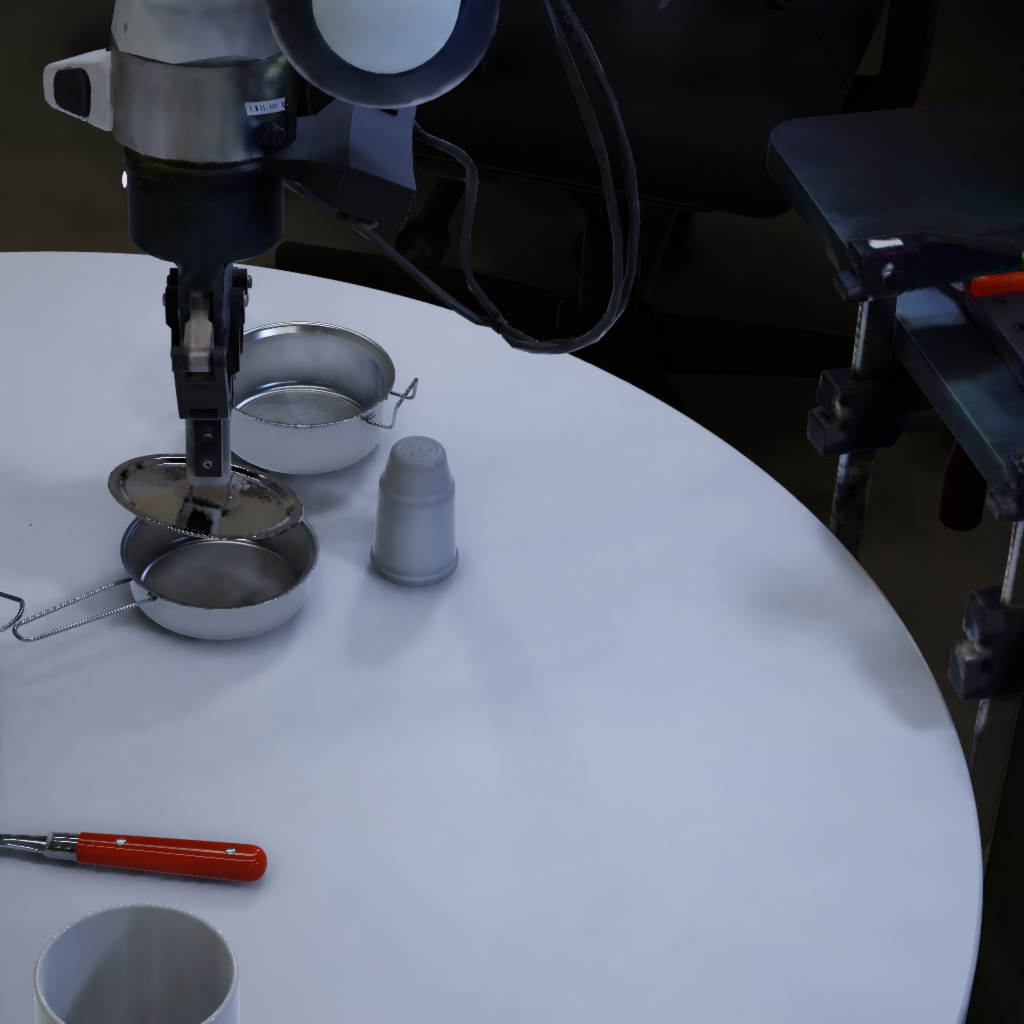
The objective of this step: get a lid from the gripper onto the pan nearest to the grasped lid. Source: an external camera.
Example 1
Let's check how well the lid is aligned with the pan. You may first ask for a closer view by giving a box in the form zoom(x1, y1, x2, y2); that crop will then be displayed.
zoom(0, 390, 360, 750)
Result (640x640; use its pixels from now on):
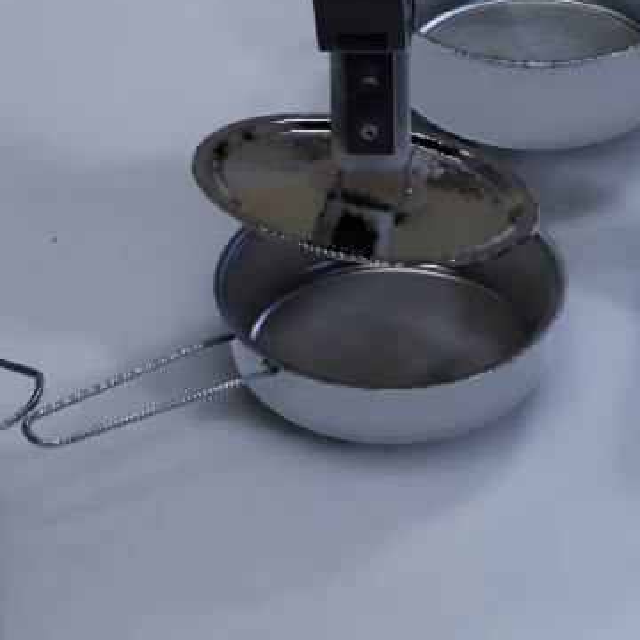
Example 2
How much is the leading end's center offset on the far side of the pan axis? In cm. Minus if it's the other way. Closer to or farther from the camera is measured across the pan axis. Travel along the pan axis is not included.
1.32
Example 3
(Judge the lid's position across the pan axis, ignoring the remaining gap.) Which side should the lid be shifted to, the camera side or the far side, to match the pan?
The camera side, 13.2 mm.
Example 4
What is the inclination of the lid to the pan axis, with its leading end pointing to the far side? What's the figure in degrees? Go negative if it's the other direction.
-12.2
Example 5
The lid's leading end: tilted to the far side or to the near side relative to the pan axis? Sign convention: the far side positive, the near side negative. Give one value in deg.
-12.2
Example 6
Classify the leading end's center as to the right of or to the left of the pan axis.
left
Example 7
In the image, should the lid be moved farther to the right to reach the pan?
Yes
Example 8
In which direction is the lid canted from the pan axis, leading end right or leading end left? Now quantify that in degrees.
left, 9.4 degrees
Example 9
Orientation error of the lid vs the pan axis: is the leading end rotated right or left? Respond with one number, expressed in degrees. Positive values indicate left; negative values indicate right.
9.4
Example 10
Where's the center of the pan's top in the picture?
[391, 280]
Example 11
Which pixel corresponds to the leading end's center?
[369, 190]
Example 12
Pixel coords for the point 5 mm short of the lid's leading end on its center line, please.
[372, 174]
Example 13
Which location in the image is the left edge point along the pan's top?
[212, 282]
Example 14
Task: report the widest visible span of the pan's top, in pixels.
356 px
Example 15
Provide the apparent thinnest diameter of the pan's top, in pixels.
212 px
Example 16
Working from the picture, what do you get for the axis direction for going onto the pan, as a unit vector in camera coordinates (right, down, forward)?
[-0.05, 0.80, 0.59]
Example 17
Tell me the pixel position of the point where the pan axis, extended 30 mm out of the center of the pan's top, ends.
[390, 195]
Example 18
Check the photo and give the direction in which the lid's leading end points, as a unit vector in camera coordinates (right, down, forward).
[-0.19, 0.90, 0.39]
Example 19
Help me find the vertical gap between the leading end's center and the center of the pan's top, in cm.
2.18 cm
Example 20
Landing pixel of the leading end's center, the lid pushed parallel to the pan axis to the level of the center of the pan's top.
[369, 252]
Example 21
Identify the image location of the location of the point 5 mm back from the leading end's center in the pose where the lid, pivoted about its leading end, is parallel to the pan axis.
[369, 176]
